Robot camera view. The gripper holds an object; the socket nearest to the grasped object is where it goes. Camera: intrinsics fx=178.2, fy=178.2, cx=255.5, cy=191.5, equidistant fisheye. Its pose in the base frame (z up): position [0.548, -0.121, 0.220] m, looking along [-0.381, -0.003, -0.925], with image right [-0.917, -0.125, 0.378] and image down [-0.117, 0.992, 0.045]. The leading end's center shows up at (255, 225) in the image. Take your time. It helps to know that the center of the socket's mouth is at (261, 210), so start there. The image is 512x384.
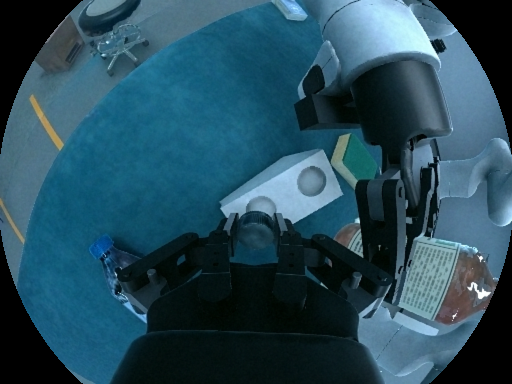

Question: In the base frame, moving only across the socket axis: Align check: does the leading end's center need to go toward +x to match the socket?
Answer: No
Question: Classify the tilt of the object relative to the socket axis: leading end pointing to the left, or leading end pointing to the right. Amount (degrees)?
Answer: 2° right
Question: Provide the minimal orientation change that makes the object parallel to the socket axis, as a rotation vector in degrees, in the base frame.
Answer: [13, 1, -5]
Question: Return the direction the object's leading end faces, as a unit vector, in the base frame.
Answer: [-0.29, -0.49, -0.82]
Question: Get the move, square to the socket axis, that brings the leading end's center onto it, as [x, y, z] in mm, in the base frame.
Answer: [-5.1, -0.9, 2.2]
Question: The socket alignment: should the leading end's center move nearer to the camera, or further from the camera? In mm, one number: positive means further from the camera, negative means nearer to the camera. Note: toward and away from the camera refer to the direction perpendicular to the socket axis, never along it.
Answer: 0.0
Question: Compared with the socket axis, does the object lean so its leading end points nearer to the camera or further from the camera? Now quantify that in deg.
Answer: 14° nearer
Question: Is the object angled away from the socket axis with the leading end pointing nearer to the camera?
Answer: Yes
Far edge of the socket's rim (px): (261, 224)
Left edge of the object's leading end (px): (237, 225)
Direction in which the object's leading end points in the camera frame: [0.02, -0.49, 0.87]
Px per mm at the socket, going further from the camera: 0.9
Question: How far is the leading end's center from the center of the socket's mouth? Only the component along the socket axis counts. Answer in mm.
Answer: Hard to tell from this far: about 22 to 41 mm. A closer look would settle it.
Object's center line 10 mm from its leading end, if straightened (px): (255, 230)
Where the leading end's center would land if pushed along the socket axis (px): (255, 211)
